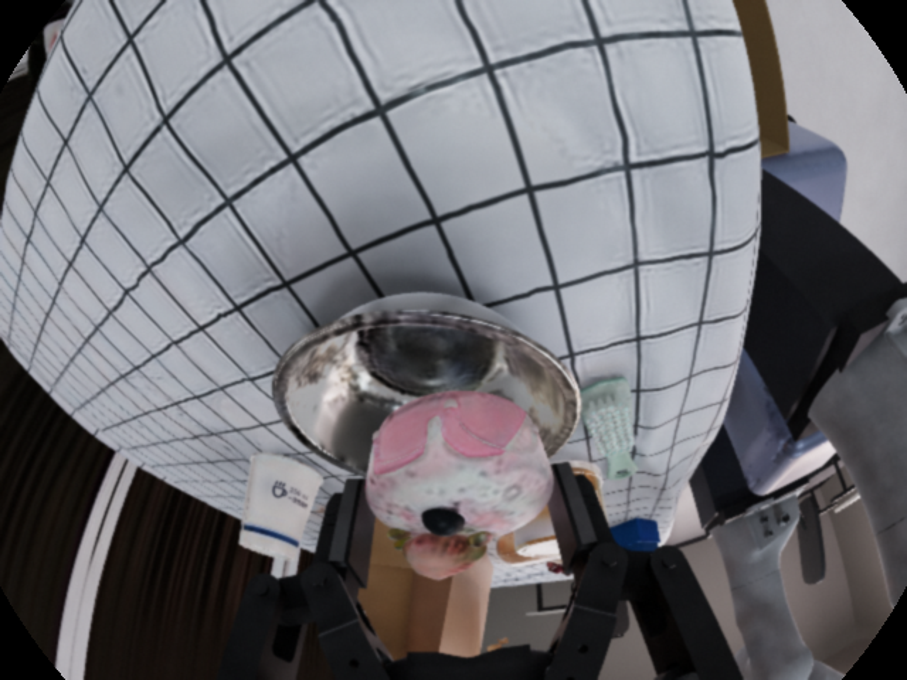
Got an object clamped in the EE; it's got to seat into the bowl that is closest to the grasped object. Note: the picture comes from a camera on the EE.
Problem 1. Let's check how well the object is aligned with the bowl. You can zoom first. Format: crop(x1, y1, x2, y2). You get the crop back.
crop(250, 80, 810, 640)
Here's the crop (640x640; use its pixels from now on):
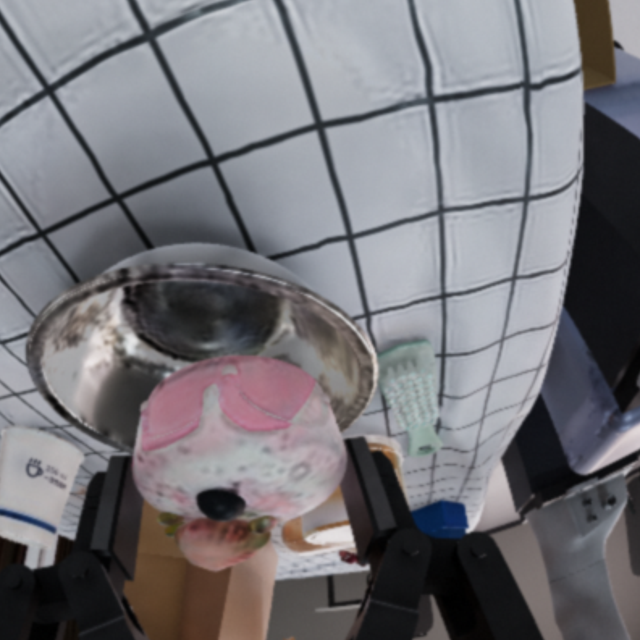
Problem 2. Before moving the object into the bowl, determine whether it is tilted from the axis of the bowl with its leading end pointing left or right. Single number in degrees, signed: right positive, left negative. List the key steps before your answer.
Leading end at (239, 410)
50 mm back along its center line: (249, 541)
If it were straight, that would be at (237, 544)
The difference has a component of 10.3 px right
At about 3.27 px/mm, that's 10.3 / 3.27 = 3.1 mm
Its tail end leans asin(3.1 / 50) = 4° that way, so its leading end points left
Final answer: -4
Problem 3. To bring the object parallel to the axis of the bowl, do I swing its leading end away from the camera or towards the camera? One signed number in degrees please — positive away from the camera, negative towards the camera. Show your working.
If it were straight, the object would be seen about 60° from end-on
It's seen about 56° from end-on
Its tail end leans 60 - 56 = 4° towards the camera, so its leading end points away from the camera
Final answer: -4
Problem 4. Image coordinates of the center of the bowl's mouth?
(198, 403)
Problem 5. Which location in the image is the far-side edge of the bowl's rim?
(201, 465)
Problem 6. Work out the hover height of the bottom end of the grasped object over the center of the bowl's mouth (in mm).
3.7 mm
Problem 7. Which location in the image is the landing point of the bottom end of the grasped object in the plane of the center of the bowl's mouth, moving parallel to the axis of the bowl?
(239, 401)
